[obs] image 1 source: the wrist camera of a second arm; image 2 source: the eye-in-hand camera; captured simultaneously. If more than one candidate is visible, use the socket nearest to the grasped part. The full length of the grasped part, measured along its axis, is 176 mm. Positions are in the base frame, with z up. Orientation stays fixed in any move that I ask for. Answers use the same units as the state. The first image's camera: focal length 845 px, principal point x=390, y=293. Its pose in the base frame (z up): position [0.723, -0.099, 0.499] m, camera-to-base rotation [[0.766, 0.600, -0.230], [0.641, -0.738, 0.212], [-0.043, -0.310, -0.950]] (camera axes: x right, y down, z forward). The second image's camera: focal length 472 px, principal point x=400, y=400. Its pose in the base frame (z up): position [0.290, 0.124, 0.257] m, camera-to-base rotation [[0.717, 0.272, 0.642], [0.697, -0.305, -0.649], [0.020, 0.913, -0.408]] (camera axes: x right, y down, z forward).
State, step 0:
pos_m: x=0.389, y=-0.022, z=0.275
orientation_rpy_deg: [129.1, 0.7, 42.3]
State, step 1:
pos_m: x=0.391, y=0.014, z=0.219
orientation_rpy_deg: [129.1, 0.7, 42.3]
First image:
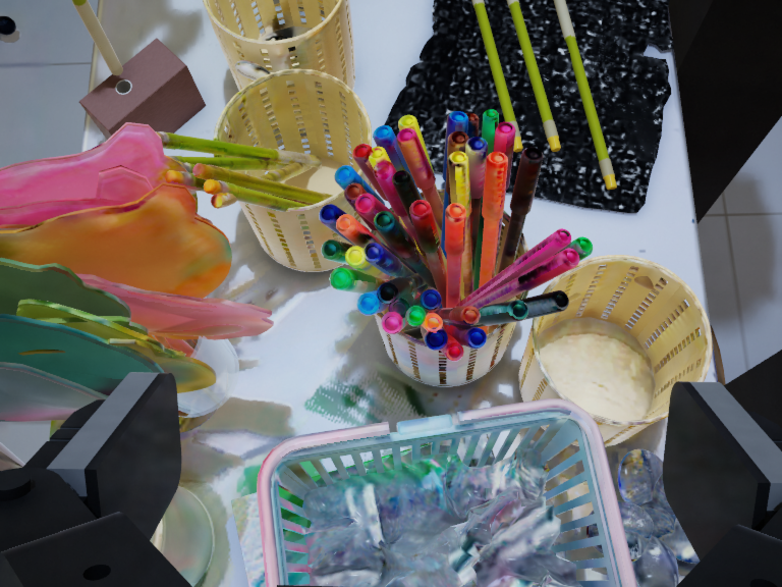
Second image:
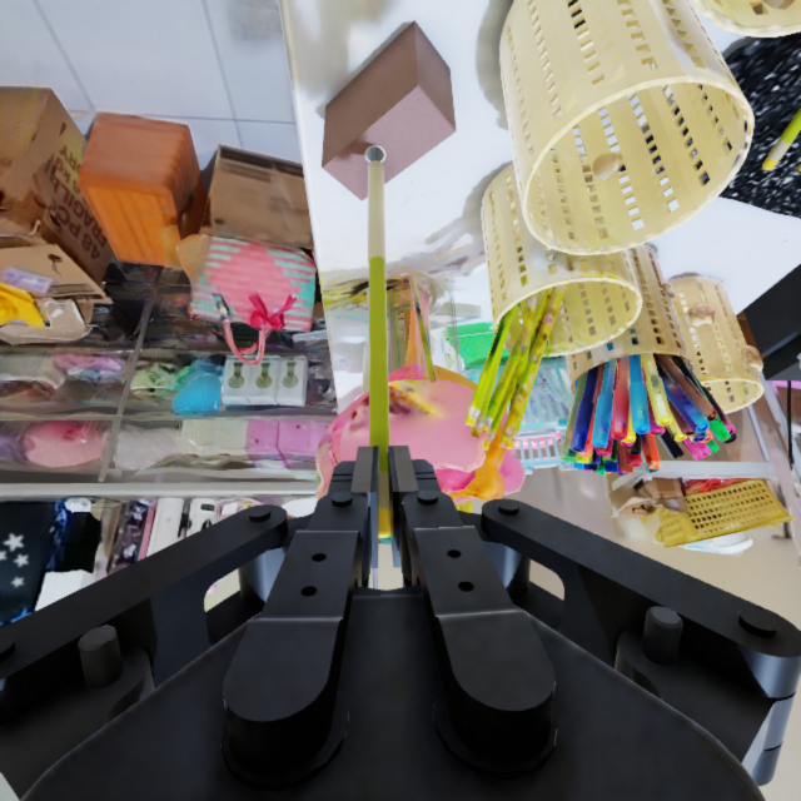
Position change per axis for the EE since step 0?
x=0.002, y=0.036, z=-0.056
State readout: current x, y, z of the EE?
x=0.391, y=0.014, z=0.219
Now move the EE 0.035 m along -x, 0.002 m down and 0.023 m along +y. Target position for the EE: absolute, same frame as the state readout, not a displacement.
x=0.356, y=0.037, z=0.217
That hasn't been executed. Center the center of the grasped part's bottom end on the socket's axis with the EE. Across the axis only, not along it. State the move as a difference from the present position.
x=0.002, y=-0.003, z=0.000
